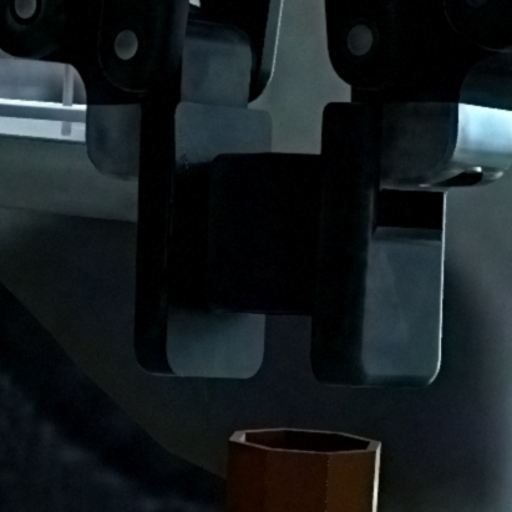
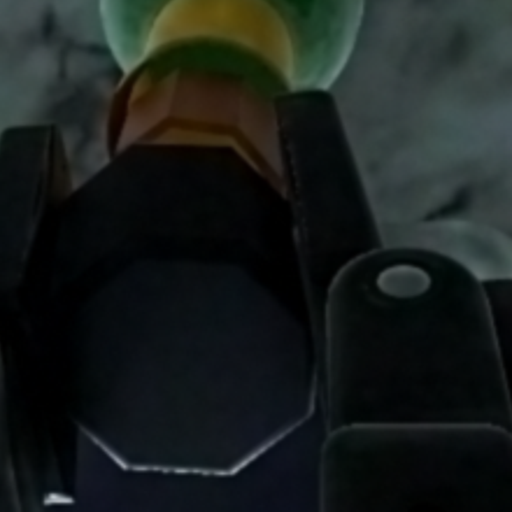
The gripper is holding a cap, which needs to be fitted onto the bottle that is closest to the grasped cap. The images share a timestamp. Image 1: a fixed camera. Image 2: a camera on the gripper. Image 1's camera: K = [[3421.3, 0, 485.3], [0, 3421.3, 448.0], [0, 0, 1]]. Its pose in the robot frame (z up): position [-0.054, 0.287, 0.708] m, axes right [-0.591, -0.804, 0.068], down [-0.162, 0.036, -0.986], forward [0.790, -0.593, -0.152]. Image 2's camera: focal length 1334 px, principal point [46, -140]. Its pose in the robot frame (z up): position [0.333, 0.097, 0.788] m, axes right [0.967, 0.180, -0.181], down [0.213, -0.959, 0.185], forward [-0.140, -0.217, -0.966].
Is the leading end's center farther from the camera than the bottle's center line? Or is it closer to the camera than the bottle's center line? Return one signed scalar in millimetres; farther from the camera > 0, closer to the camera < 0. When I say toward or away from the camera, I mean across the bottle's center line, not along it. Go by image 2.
-3
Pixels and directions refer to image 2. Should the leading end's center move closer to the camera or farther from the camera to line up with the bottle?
farther
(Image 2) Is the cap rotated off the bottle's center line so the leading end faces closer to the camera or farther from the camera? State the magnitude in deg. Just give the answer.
closer, 3°
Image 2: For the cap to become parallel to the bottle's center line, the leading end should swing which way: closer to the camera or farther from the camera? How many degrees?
farther, 3°
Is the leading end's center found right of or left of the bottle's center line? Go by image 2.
left
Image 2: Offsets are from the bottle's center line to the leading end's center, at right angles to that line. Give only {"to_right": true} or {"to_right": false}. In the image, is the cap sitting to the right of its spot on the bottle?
{"to_right": false}
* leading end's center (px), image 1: [298, 314]
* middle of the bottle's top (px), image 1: [305, 440]
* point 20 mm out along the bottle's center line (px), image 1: [313, 298]
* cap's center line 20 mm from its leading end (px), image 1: [304, 169]
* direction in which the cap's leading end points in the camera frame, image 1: [-0.04, 1.00, 0.02]
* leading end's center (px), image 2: [177, 242]
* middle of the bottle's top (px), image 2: [194, 199]
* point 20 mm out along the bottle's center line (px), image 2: [180, 280]
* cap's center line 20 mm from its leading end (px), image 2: [182, 356]
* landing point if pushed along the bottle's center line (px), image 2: [190, 174]
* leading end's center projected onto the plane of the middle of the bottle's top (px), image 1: [291, 442]
